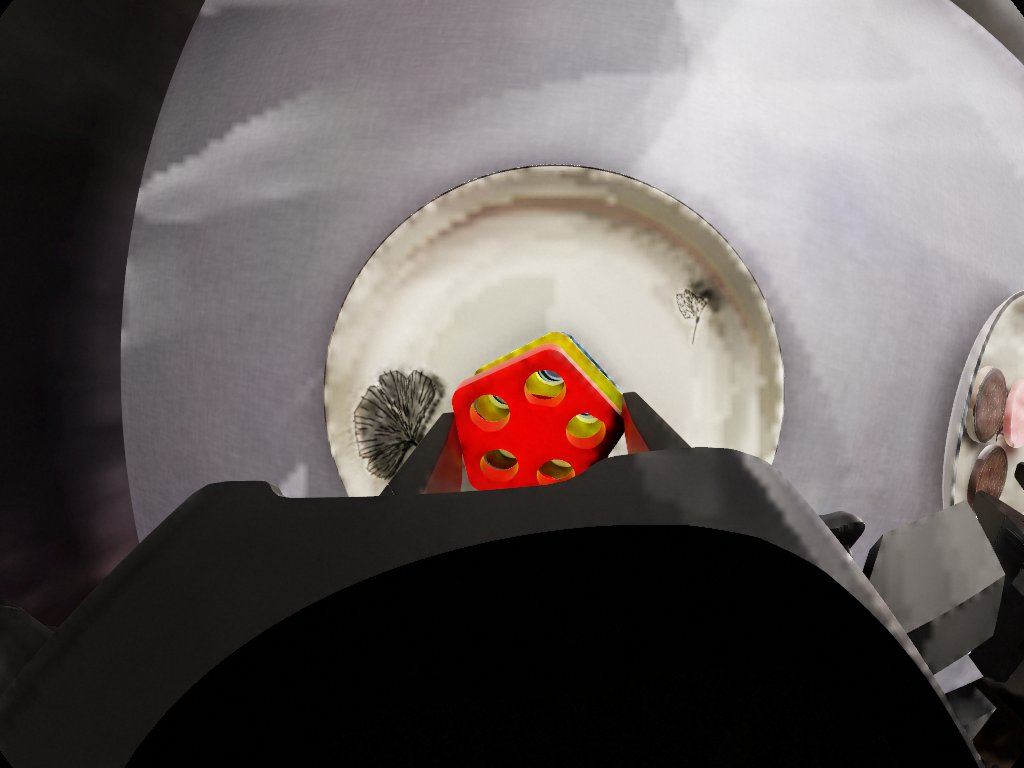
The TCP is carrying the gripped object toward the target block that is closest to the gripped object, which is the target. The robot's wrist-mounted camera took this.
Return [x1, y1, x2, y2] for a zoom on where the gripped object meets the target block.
[430, 250, 730, 550]
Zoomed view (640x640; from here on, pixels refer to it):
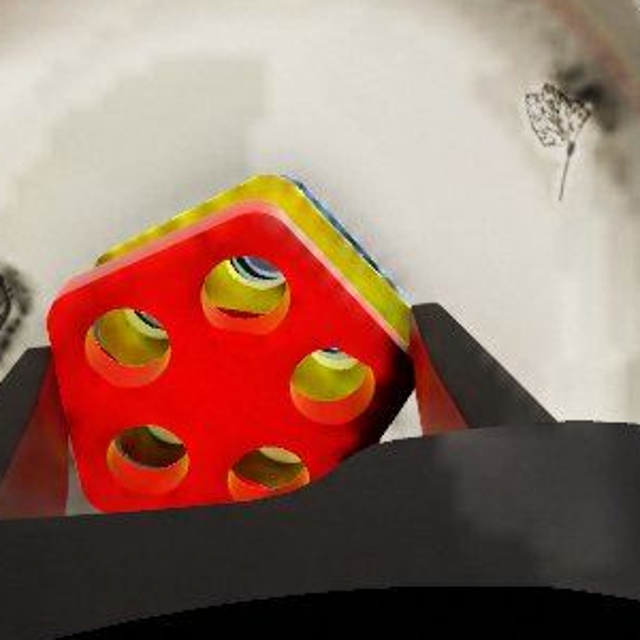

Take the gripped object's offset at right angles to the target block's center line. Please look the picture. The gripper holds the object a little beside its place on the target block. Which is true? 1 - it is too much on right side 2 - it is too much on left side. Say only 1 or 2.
2

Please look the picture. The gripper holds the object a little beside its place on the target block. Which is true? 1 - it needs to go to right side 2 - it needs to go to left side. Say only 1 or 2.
1

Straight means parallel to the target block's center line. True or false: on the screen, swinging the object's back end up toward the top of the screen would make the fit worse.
False

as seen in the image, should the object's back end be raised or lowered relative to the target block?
it should be raised.

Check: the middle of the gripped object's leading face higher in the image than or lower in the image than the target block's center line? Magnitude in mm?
2 mm lower

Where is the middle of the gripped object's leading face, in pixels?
(224, 375)

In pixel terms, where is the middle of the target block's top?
(245, 345)

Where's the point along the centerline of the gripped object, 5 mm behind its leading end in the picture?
(224, 390)

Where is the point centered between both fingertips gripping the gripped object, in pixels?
(223, 353)

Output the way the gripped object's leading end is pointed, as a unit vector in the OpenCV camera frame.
[0.06, -0.34, 0.94]

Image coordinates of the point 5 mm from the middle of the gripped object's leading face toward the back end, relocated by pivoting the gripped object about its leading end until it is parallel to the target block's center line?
(223, 383)

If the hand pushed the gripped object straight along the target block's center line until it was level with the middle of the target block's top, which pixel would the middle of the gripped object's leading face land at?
(227, 359)
